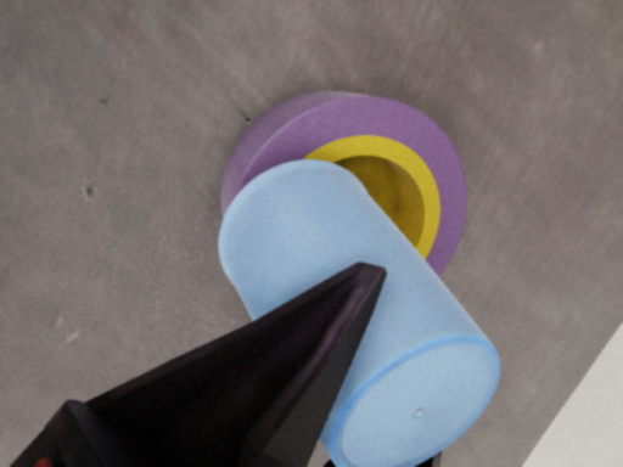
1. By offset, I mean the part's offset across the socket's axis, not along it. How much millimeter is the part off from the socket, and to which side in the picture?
34 mm to the left

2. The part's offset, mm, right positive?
-34 mm

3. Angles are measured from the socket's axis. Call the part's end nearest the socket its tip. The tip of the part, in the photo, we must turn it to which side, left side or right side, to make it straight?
right

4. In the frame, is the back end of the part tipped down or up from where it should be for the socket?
down
